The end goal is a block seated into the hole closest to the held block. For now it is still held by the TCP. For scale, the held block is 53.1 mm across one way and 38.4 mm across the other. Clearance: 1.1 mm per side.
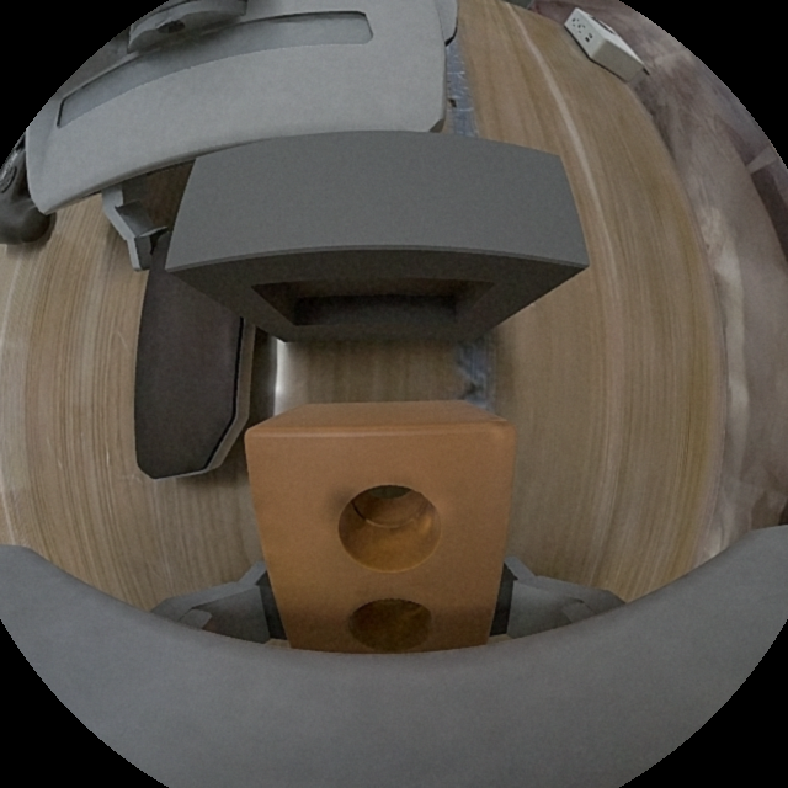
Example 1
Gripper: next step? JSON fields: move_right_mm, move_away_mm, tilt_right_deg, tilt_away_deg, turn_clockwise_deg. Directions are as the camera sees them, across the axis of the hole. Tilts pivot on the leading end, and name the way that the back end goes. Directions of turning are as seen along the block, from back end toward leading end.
{"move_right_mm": -1.7, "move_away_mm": 8.6, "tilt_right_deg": -1, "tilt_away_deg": -6, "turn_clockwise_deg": 1}
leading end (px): (380, 411)
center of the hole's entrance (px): (373, 305)
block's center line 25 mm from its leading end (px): (383, 507)
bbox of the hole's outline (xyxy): [248, 282, 496, 326]
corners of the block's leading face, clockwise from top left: (241, 428), (296, 403), (468, 399), (519, 421)
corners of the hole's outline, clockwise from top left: (248, 285), (496, 282), (455, 324), (294, 326)
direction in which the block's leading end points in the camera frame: [-0.02, -1.00, -0.09]
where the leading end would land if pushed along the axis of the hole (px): (379, 295)
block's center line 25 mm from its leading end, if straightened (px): (382, 511)
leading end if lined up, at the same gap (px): (373, 410)
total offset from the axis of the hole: 9 mm
